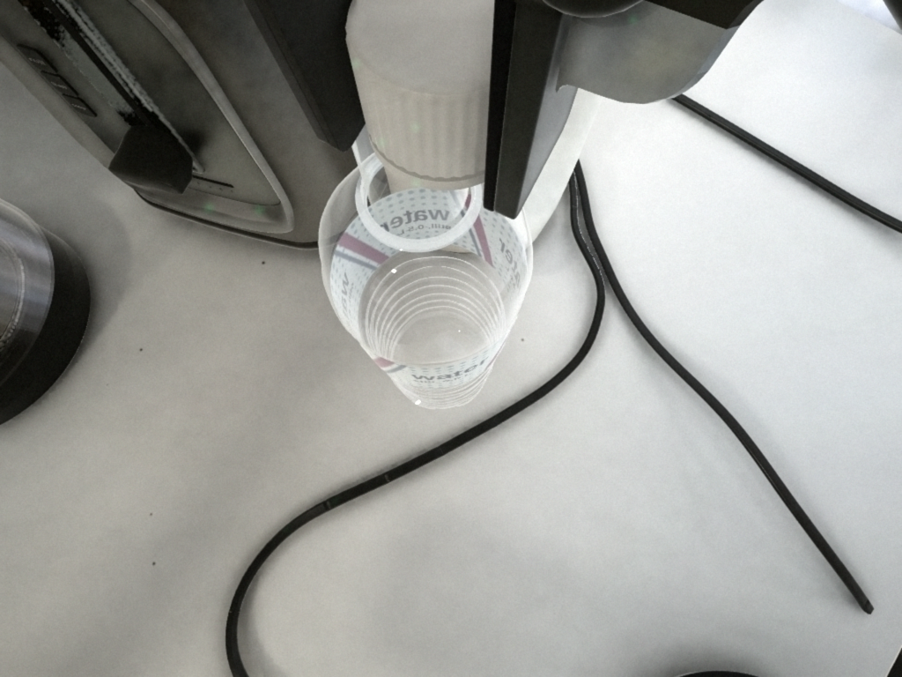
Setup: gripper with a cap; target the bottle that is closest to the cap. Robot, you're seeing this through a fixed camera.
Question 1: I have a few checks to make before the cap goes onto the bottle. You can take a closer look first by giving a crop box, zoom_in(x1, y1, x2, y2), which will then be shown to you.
zoom_in(360, 0, 660, 300)
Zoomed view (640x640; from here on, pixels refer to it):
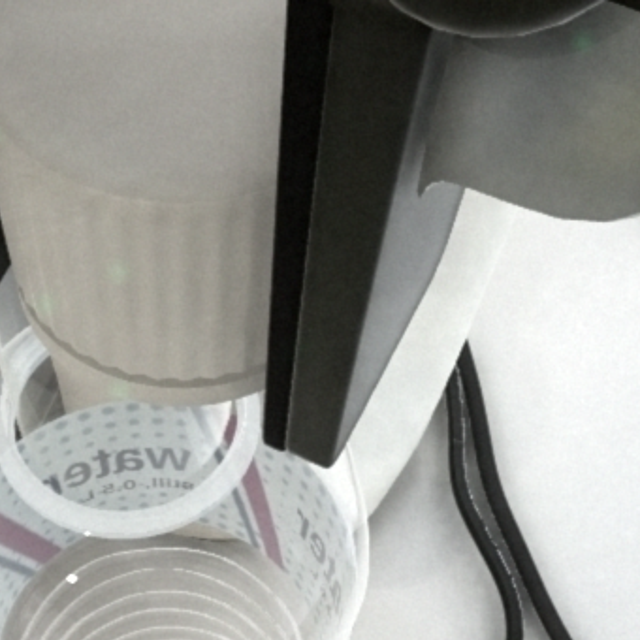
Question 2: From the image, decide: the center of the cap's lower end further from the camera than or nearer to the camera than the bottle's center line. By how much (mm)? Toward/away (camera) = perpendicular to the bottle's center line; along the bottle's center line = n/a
Nearer, 1.2 mm
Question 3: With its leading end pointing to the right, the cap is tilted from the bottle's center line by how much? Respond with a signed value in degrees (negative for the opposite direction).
-0.3
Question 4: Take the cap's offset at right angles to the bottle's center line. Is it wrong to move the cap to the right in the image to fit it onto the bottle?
Yes
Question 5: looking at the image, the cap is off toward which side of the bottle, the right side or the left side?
the right side
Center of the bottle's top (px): (110, 292)
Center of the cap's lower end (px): (183, 264)
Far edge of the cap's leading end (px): (171, 138)
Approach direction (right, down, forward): [0.01, 0.28, 0.96]
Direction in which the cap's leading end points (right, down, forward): [0.00, 0.29, 0.96]
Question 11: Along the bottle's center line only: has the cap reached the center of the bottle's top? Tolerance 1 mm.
No
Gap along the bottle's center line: 3.7 mm
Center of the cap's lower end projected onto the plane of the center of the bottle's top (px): (184, 298)
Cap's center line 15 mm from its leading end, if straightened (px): (179, 84)
